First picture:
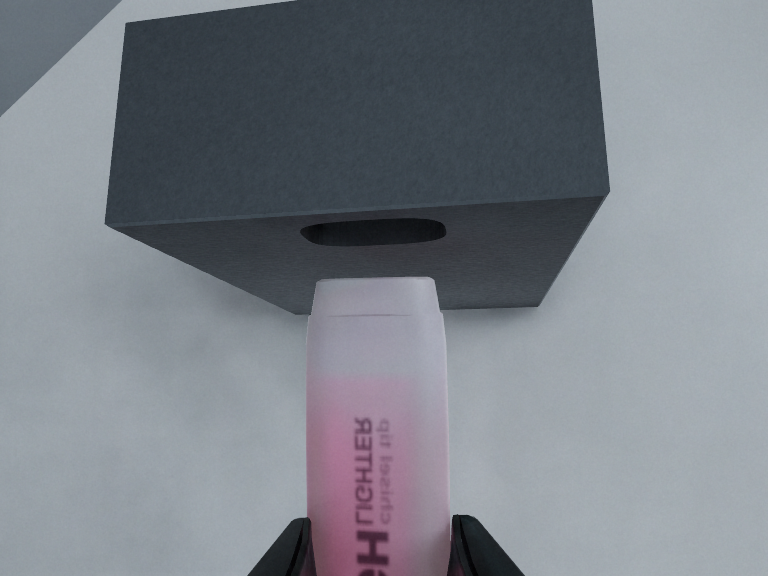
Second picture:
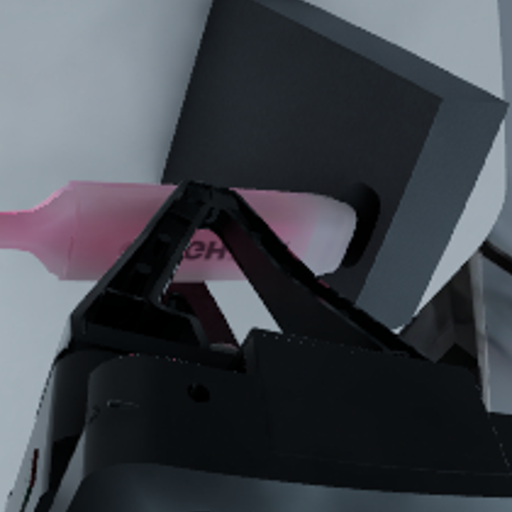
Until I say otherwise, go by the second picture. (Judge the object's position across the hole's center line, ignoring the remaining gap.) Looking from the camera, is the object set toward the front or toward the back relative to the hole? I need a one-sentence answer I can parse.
It is set toward the front.

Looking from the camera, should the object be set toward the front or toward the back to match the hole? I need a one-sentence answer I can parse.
It should be set toward the back.

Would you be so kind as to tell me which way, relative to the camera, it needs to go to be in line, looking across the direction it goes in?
Away from the camera

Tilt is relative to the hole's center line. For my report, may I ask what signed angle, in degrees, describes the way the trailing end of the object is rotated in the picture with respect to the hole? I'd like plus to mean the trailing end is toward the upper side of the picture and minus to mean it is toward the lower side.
+8°

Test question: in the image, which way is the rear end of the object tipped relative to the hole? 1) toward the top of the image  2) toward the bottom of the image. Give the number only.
1

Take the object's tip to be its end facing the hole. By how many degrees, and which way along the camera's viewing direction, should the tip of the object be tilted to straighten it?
8° away from the camera

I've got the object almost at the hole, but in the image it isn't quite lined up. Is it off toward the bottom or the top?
bottom

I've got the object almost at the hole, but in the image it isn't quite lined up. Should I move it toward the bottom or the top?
top
